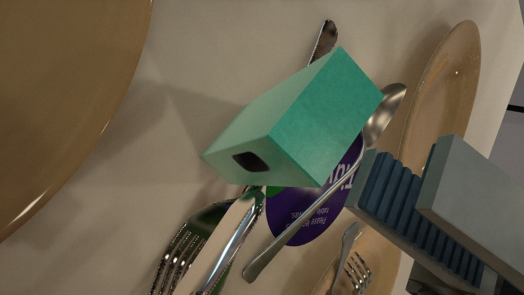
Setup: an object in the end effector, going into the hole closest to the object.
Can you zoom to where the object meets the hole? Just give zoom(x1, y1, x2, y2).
zoom(150, 85, 360, 295)
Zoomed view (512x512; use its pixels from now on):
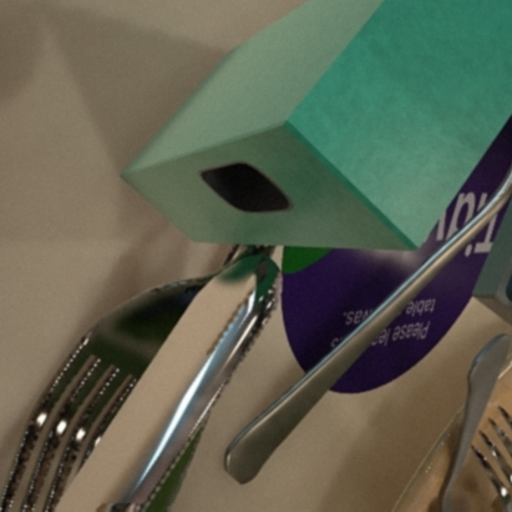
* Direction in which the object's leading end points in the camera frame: [0.52, -0.72, 0.45]
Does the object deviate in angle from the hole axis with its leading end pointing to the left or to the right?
Left
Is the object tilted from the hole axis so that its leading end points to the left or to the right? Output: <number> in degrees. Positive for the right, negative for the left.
-3
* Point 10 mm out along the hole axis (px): (198, 244)
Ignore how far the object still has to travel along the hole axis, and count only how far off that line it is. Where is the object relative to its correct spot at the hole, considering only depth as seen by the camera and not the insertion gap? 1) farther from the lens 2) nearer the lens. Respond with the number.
1
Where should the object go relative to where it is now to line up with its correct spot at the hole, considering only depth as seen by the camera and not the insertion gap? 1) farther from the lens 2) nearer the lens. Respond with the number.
2
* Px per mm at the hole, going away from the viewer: 1.9
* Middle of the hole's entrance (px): (243, 189)
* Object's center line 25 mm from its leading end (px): (157, 417)
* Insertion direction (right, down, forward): [0.60, -0.74, 0.32]
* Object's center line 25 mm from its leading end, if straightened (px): (146, 411)
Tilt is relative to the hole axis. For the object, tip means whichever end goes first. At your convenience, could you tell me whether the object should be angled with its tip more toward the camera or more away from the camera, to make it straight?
Toward
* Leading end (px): (261, 262)
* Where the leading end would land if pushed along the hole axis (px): (285, 229)
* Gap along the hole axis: 5.9 mm
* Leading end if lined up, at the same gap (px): (217, 221)
